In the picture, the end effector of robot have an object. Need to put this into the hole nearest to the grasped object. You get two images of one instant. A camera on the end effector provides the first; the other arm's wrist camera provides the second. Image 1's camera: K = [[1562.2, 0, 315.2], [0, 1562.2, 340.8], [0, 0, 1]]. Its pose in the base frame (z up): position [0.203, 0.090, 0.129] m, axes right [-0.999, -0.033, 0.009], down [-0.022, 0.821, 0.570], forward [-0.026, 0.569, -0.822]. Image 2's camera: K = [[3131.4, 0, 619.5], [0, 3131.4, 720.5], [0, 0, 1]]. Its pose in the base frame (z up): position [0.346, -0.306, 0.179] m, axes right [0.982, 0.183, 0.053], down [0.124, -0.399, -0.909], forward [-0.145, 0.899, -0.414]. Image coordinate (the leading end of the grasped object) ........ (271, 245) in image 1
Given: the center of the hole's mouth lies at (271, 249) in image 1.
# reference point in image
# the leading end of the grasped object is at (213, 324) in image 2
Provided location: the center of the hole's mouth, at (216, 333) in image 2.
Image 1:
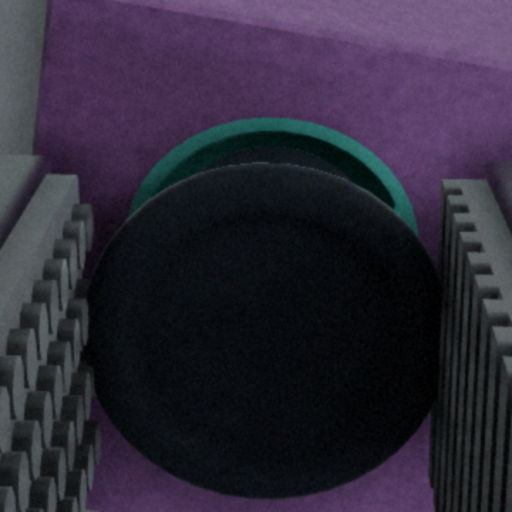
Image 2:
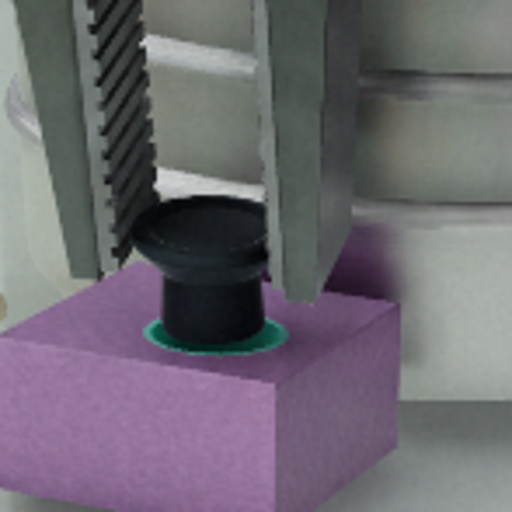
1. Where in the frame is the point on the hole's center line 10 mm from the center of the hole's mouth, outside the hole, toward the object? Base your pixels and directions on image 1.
(270, 321)
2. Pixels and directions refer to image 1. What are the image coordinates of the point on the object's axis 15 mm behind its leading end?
(266, 333)
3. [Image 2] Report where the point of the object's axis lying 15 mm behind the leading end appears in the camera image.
(210, 236)
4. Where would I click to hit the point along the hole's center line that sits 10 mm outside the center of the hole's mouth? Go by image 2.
(216, 272)
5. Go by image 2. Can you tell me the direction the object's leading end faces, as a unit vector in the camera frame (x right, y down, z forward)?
[-0.04, 0.85, 0.53]
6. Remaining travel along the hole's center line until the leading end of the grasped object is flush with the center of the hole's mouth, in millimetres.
2.0 mm
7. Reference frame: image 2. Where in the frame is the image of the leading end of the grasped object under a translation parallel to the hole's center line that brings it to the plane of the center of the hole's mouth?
(213, 336)
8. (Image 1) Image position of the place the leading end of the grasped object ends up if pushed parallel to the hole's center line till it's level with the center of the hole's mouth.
(272, 231)
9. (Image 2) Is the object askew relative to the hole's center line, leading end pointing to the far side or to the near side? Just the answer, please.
Far side
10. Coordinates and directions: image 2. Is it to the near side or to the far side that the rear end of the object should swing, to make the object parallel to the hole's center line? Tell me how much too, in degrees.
Far side, 8 degrees
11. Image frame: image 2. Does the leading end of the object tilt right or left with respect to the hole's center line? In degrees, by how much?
Right, 2 degrees
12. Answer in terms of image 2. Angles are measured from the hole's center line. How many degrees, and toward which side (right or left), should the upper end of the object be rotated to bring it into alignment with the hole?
2° to the right
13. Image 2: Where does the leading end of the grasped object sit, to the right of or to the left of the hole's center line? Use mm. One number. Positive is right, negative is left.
-0.5
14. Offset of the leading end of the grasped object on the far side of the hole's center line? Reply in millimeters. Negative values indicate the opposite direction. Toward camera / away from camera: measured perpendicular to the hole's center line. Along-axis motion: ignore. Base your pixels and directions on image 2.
-1.6
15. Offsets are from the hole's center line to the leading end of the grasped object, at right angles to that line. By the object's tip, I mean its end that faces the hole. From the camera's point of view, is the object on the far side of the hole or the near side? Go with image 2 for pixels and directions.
The near side
